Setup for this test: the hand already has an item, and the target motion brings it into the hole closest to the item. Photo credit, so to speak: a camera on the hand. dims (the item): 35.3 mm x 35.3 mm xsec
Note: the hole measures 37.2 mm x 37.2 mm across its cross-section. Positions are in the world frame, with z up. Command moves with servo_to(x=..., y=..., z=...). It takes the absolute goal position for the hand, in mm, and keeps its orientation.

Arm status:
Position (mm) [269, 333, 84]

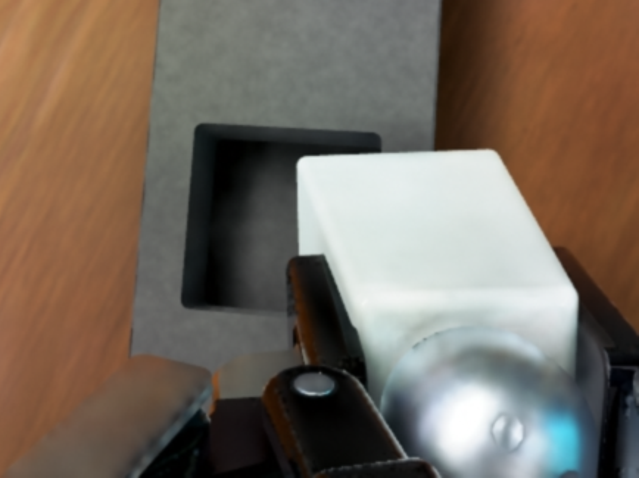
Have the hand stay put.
servo_to(x=269, y=333, z=84)
